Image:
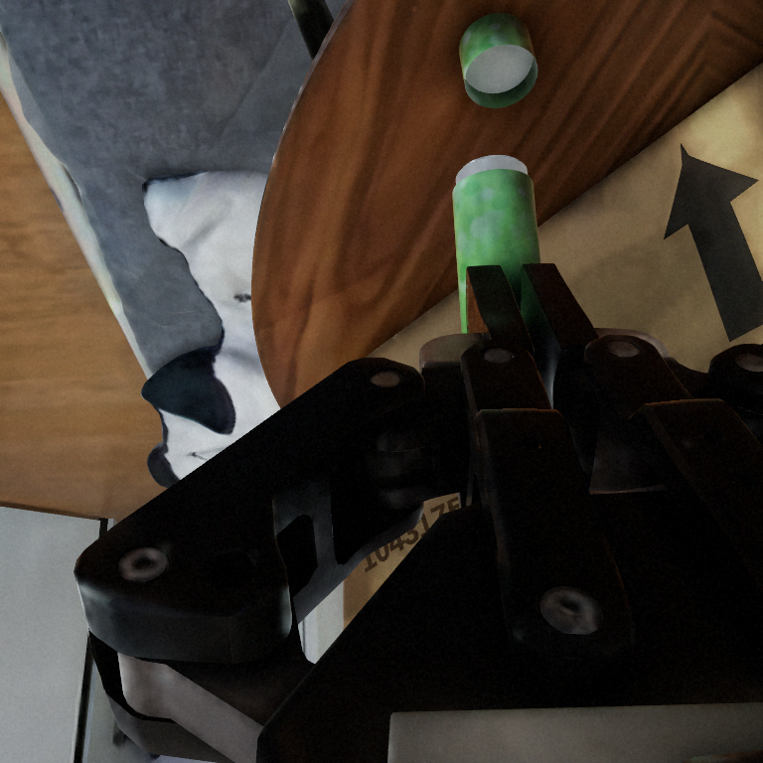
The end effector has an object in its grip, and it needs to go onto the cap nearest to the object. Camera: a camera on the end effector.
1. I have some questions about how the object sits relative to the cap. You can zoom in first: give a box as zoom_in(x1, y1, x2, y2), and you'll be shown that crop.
zoom_in(240, 0, 630, 390)
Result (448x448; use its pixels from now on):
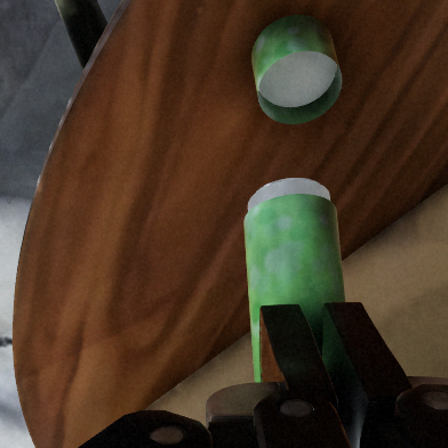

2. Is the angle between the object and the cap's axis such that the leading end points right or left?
right

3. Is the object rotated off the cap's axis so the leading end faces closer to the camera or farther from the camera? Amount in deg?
closer, 16.0°

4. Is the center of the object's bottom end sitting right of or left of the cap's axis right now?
left

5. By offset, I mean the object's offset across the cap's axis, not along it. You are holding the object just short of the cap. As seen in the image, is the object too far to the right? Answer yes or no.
No

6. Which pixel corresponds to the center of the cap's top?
(297, 75)

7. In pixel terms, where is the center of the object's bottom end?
(288, 197)

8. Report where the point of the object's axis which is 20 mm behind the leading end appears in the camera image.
(296, 289)

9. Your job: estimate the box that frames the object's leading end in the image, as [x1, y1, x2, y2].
[247, 174, 329, 217]

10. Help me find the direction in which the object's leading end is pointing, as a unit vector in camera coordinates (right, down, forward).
[-0.05, -0.96, 0.27]

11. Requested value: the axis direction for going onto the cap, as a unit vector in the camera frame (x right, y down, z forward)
[-0.06, -0.84, 0.54]

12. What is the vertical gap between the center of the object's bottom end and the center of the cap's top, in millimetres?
36 mm

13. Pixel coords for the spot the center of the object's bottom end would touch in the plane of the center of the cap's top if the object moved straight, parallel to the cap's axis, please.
(266, 81)

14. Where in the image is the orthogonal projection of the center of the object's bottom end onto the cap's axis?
(322, 190)

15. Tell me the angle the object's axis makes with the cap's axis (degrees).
16.8°
